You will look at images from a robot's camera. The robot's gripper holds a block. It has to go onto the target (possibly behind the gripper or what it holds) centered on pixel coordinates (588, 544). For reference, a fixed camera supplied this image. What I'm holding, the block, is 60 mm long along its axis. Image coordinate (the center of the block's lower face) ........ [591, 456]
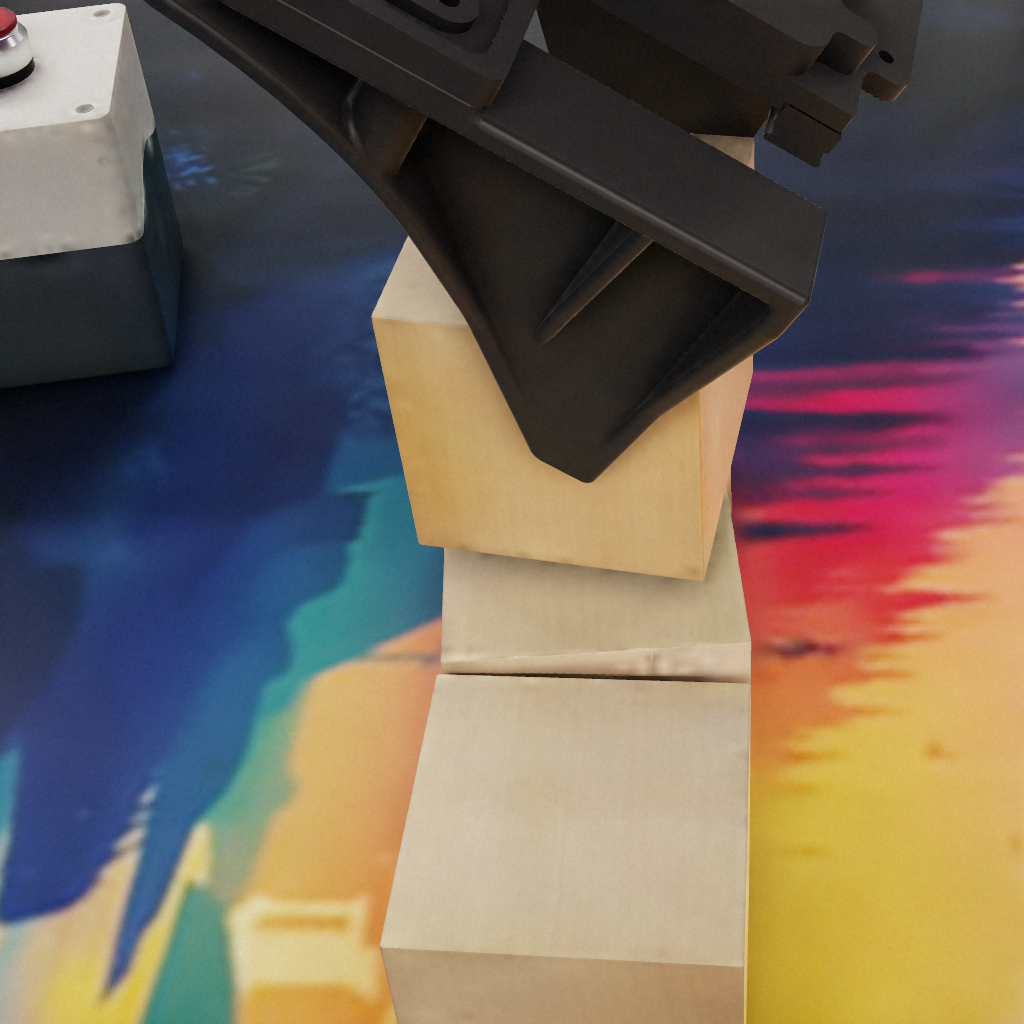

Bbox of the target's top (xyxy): [438, 439, 753, 663]
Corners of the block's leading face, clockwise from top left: [494, 346], [753, 372], [704, 582], [418, 545]
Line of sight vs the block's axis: 44 degrees
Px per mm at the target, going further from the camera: 3.4
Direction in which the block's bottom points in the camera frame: [0.10, 0.67, 0.73]
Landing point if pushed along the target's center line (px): [593, 483]
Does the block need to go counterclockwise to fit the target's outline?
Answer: Yes
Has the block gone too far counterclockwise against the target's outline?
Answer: No
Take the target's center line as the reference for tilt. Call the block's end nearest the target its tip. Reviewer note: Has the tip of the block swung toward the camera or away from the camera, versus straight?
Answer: The tip has swung 7° away from the camera.
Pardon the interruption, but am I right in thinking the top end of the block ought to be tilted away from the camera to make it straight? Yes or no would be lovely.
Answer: Yes
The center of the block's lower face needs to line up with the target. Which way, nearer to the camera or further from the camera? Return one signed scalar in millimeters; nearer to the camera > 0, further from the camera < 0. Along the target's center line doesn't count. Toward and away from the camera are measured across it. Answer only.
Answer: 18.5
